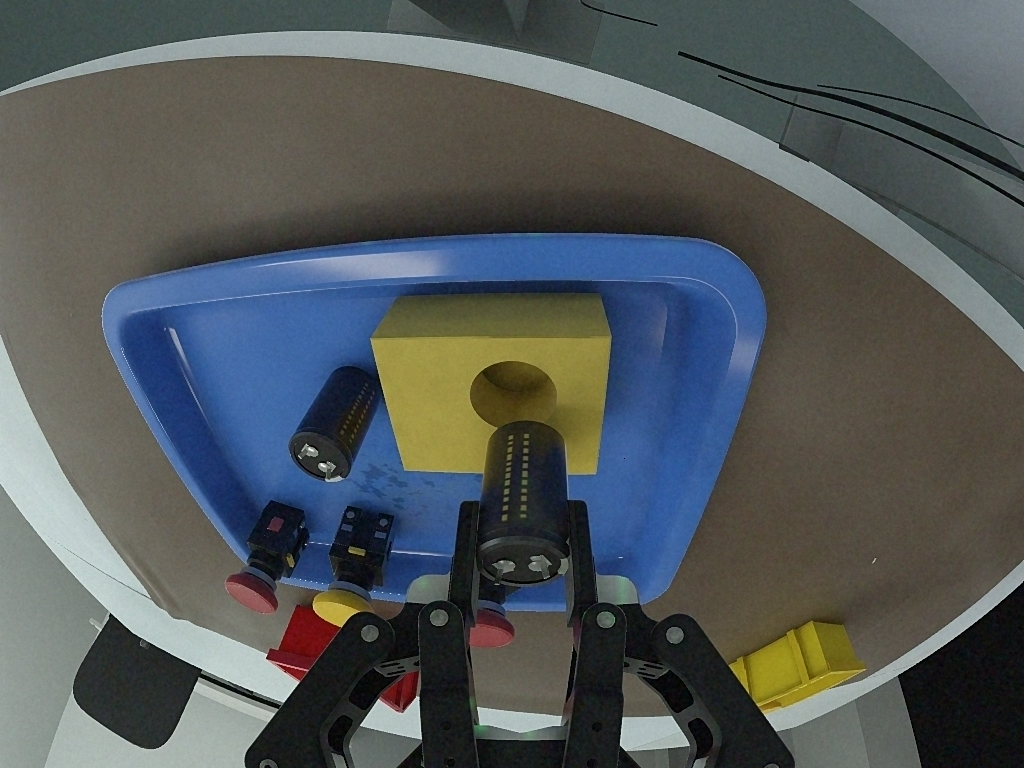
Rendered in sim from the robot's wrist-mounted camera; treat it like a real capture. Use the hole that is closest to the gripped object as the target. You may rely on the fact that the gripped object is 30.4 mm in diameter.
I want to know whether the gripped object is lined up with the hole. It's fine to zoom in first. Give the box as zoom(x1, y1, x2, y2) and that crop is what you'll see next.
zoom(340, 300, 660, 620)
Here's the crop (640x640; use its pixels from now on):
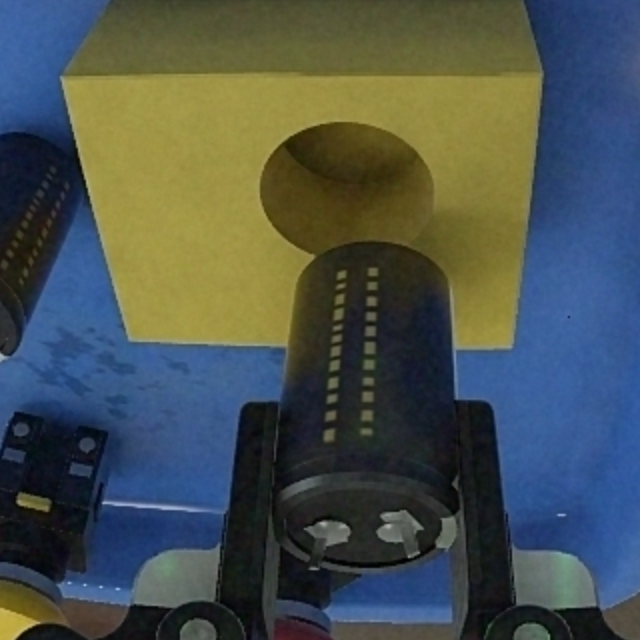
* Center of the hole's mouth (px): (346, 195)
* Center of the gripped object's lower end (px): (373, 297)
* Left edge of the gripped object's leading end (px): (294, 292)
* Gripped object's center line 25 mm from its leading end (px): (369, 397)
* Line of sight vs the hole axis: 38 degrees
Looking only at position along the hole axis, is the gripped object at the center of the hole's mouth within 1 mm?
No
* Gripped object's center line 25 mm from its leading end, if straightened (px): (368, 397)
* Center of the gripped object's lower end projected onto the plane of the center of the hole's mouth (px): (375, 255)
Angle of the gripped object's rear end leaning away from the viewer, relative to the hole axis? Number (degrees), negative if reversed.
0
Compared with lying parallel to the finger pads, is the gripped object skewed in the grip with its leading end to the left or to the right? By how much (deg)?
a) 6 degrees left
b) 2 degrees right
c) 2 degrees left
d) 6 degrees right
b
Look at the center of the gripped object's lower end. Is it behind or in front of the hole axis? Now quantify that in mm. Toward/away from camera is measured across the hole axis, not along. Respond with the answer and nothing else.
14.7 mm behind
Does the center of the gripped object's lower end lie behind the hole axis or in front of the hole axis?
Behind
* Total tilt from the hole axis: 0 degrees
